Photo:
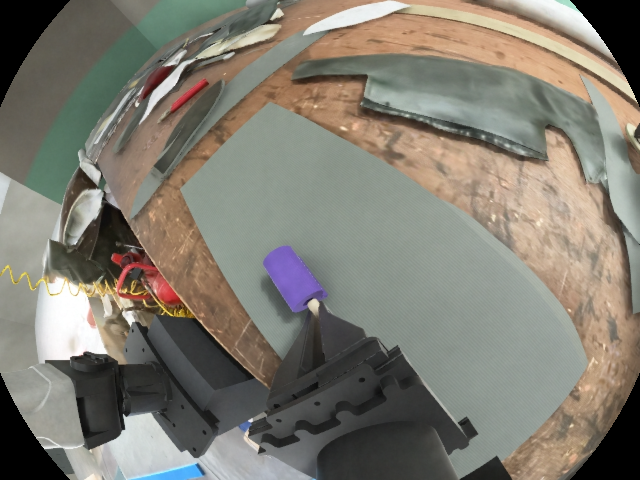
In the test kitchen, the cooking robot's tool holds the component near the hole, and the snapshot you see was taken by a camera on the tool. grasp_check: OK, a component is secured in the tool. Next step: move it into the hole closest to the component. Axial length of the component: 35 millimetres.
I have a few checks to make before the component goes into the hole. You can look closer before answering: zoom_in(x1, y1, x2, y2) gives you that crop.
zoom_in(260, 260, 360, 360)
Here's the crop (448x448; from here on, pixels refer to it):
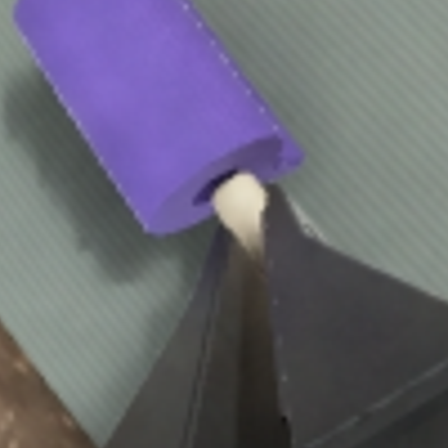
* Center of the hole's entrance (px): (216, 186)
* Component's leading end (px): (228, 183)
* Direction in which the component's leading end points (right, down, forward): [-0.56, -0.71, 0.43]
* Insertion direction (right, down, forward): [-0.57, -0.70, 0.43]
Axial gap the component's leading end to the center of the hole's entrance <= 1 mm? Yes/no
Yes
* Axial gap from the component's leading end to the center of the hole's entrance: 0.6 mm
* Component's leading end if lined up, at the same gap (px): (218, 189)
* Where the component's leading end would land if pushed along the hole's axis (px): (226, 180)
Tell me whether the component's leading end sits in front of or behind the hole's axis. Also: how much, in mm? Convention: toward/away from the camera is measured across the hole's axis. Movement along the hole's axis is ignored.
Hard to tell from this view: somewhere between 3.0 mm in front and 9.0 mm behind. I'd look again from closer, or from another side.
